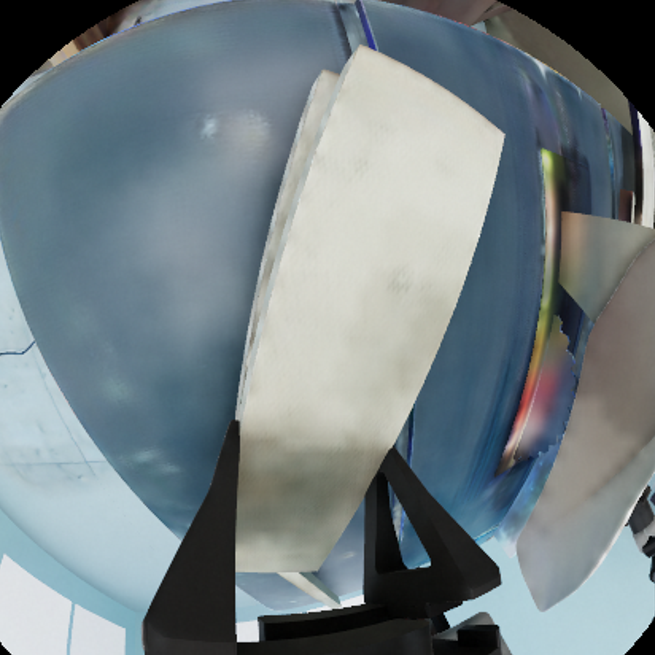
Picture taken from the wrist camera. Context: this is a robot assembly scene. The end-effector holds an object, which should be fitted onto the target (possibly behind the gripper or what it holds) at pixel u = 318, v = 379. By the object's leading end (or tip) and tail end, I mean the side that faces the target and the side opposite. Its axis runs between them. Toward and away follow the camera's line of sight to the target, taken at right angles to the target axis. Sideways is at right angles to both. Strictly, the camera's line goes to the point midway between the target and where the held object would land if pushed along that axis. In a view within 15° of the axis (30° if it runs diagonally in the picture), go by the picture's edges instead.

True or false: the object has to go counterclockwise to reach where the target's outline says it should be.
True.
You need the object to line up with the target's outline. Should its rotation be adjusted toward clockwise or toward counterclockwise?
It should be adjusted toward counterclockwise.
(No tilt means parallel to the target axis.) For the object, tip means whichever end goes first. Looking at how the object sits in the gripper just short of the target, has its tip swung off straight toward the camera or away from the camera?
Its tip has swung 3° away from the camera.
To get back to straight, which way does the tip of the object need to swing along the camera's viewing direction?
Toward the camera
